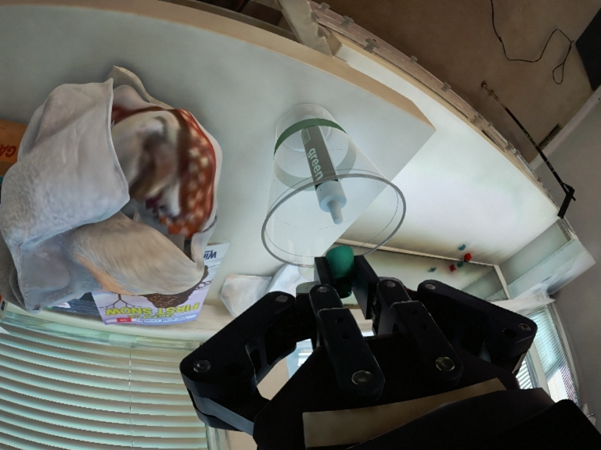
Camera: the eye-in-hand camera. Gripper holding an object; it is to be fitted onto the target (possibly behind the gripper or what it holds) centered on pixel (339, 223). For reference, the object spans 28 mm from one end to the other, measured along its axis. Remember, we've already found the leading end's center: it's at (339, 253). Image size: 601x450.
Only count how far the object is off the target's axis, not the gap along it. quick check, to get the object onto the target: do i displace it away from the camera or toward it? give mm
toward the camera, 9.3 mm

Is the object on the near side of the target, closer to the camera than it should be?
No

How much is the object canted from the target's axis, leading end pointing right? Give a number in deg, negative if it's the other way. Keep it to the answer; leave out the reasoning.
+8.4

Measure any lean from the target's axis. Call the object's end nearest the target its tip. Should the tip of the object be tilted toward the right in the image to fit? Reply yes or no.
no

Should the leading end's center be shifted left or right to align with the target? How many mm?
5.2 mm right
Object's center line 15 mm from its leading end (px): (341, 275)
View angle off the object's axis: 59.2°
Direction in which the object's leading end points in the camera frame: [-0.01, -0.80, 0.60]
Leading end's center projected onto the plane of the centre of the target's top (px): (333, 233)
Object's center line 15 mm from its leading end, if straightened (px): (345, 275)
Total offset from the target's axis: 10.6 mm
